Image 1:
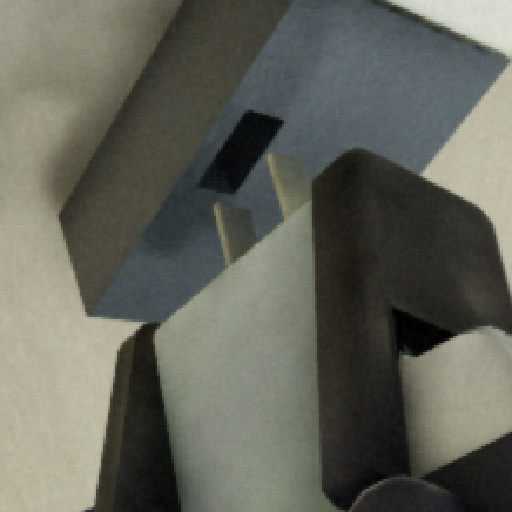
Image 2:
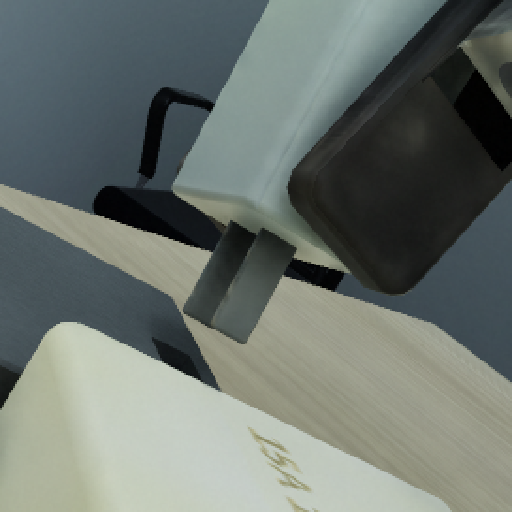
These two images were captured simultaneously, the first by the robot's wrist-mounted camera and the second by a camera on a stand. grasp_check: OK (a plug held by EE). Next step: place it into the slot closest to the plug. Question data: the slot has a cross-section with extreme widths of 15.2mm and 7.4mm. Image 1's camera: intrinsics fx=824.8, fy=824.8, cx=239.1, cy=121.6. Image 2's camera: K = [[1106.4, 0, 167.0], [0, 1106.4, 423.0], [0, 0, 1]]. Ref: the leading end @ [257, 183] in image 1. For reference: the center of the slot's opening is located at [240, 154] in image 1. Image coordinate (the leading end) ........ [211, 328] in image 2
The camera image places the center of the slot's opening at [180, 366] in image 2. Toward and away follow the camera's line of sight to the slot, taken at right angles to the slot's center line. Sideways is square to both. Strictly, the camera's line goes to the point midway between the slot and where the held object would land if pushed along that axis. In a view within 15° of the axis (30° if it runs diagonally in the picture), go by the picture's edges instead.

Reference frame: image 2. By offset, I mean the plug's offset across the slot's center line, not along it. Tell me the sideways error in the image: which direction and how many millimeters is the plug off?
Right, 0.9 mm
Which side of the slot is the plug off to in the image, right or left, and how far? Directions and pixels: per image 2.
Right, 0.9 mm
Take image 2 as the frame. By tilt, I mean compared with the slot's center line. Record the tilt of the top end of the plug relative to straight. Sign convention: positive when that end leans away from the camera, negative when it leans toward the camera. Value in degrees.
14°
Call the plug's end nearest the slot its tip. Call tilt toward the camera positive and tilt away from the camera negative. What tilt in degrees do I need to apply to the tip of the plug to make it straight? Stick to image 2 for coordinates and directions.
-14°
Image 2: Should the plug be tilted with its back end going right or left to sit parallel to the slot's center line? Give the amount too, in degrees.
5° right
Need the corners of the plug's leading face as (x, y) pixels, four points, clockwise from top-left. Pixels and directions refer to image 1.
[211, 205], [271, 149], [304, 160], [245, 213]
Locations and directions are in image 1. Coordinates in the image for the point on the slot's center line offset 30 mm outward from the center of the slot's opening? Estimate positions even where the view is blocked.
[325, 305]
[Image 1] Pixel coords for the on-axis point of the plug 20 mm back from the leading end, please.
[290, 309]
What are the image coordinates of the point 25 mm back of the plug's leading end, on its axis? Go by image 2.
[293, 177]
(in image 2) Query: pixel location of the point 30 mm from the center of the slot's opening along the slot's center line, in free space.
[291, 195]
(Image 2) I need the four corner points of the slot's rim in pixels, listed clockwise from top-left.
[150, 335], [189, 355], [211, 398], [169, 378]
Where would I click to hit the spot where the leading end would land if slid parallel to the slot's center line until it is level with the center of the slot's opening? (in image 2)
[184, 369]
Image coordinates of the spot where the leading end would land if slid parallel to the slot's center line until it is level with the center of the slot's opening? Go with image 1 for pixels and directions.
[238, 150]
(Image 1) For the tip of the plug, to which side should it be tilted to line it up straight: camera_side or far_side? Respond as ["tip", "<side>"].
["tip", "far_side"]
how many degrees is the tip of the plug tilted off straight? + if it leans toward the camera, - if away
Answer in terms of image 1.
+7°
